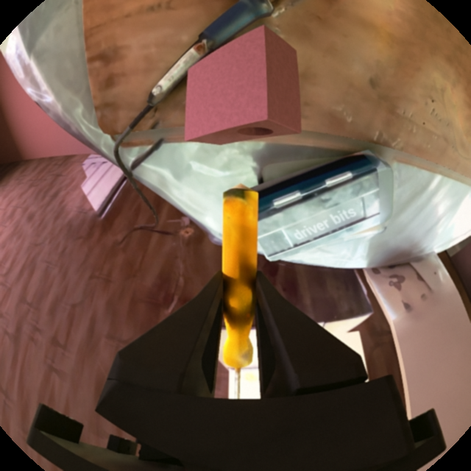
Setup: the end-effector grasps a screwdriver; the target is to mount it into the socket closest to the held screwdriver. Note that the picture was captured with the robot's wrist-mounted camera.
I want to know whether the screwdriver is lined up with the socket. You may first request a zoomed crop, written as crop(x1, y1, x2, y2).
crop(80, 90, 330, 340)
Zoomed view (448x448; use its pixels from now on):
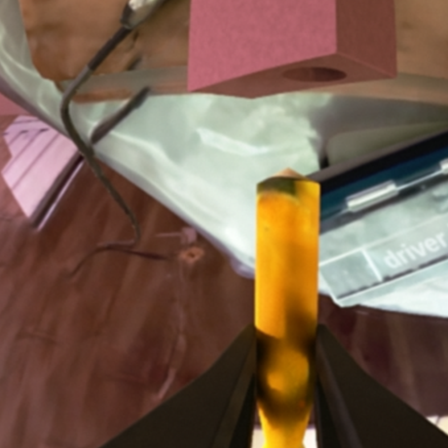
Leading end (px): [288, 167]
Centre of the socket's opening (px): [314, 75]
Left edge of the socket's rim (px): [281, 74]
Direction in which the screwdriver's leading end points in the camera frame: [0.01, -1.00, -0.07]

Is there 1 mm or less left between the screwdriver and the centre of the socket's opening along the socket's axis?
No
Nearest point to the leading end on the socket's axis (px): [313, 167]
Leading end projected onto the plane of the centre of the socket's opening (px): [288, 74]

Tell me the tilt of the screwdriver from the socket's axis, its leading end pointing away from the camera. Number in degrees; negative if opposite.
+11.0

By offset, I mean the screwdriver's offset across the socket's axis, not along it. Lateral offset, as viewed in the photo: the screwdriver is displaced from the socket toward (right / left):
Left

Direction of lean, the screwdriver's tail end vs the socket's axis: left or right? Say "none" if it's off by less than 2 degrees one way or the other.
none
